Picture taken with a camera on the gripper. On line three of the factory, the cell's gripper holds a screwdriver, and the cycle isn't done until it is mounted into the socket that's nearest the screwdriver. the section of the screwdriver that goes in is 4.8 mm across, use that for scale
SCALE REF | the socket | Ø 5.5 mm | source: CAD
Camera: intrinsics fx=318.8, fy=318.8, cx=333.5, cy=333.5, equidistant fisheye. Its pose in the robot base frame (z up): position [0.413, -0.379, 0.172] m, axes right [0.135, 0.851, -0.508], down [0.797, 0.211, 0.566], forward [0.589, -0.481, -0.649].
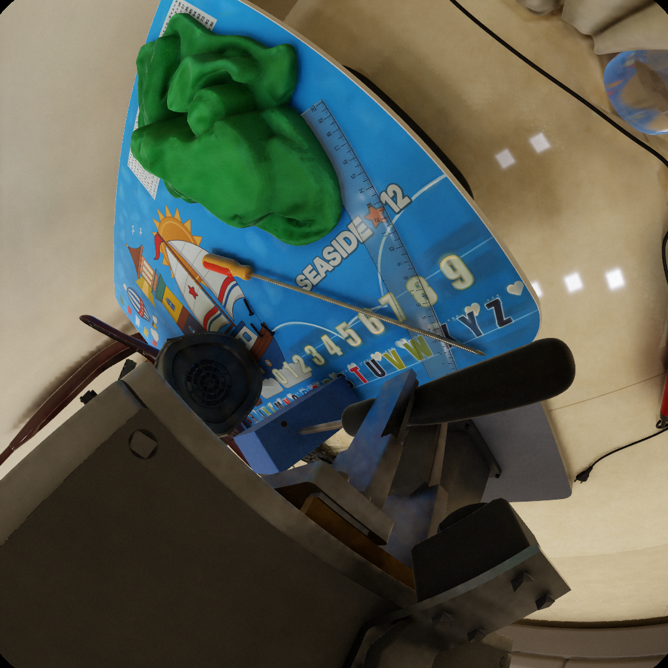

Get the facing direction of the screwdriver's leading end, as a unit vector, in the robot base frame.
[0.66, -0.75, -0.05]
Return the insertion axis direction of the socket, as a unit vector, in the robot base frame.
[0.66, -0.75, 0.00]
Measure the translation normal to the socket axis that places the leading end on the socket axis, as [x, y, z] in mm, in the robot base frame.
[-5.2, -4.6, -5.1]
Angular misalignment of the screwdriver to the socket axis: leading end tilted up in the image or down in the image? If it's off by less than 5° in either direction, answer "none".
none
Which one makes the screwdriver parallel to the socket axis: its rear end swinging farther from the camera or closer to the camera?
farther
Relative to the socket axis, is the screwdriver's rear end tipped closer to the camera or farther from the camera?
closer
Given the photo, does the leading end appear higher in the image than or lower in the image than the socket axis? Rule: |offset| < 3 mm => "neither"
lower
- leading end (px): [296, 432]
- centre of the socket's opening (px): [284, 424]
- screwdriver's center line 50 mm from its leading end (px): [331, 426]
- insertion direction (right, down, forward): [-0.55, 0.36, 0.75]
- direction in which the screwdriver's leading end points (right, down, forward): [-0.53, 0.34, 0.78]
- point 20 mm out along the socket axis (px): [295, 420]
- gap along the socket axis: 16.3 mm
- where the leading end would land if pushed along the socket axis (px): [286, 434]
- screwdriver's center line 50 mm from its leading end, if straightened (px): [333, 423]
